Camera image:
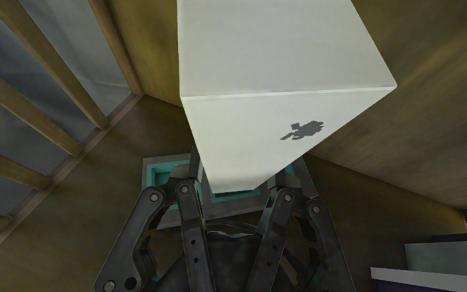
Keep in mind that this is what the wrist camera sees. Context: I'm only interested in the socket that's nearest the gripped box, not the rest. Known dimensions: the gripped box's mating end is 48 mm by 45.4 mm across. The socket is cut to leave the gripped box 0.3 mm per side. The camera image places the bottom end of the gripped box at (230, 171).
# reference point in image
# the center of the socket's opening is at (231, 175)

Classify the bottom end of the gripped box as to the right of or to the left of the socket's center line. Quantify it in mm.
2.2 mm left
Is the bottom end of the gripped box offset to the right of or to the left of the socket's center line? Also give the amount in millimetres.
2.2 mm left
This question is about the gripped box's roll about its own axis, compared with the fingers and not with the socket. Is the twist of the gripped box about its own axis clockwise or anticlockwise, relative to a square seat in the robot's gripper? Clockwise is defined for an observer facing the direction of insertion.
Anticlockwise
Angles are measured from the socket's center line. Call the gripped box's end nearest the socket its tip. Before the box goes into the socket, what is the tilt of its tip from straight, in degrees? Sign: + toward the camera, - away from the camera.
-10°
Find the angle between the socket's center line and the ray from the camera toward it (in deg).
22
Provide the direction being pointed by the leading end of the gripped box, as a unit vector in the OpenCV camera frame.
[-0.07, 0.36, 0.93]
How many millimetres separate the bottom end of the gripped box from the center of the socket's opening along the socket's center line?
Unclear at this size: roughly 6 to 29 mm. A closer look would help.
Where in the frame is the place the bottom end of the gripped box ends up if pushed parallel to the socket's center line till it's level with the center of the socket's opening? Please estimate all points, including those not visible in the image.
(229, 174)
